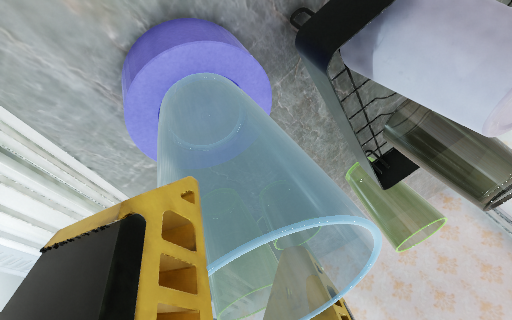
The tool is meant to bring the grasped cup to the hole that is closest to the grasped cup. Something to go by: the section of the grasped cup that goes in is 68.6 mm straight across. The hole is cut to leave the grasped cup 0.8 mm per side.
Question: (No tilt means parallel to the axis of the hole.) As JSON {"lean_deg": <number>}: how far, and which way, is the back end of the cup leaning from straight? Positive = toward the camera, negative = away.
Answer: {"lean_deg": 6}
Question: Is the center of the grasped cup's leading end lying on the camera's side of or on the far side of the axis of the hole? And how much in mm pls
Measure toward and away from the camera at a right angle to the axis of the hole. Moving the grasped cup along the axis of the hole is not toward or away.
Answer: 5 mm to the camera's side
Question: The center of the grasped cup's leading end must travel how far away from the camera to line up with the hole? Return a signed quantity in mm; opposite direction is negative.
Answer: 5
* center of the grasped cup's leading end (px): (204, 114)
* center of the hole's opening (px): (206, 116)
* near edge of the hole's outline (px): (188, 77)
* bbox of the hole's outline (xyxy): [158, 73, 248, 151]
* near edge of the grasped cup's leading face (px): (187, 75)
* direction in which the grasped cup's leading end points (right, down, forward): [-0.34, -0.60, 0.72]
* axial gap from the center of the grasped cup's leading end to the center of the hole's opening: 4 mm
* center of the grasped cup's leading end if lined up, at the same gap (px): (207, 119)
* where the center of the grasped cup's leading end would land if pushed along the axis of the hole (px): (203, 111)
